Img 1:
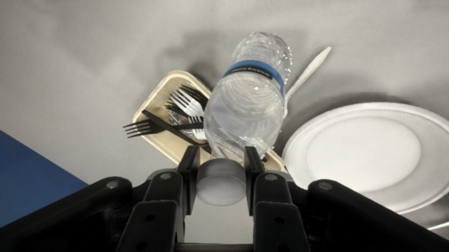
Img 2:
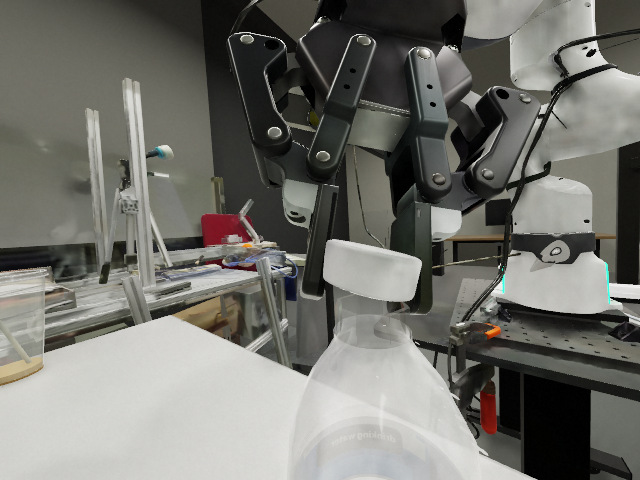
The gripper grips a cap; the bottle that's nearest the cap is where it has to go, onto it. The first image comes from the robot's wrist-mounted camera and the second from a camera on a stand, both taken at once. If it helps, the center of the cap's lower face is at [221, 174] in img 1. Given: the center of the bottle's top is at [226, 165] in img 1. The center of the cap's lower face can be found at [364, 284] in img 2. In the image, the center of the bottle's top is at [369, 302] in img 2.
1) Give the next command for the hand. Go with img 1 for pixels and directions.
Tilt the cap's tail end 15° to the left, pivoting on its leading end. Shift the cap 1.5 mm to the right and 2.1 mm nearer to the camera. Then slide it straight on.
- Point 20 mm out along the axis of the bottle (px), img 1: [218, 192]
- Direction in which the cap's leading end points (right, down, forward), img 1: [-0.01, -0.62, 0.79]
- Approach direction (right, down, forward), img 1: [0.24, -0.58, 0.78]
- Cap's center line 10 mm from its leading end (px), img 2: [371, 254]
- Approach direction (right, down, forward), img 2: [0.06, 1.00, 0.05]
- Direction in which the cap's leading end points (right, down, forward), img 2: [-0.20, 0.98, 0.07]
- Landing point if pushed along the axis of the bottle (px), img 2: [365, 304]
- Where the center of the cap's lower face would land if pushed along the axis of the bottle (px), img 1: [223, 166]

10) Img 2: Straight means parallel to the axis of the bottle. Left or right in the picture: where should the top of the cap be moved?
Left

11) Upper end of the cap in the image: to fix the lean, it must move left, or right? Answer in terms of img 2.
left
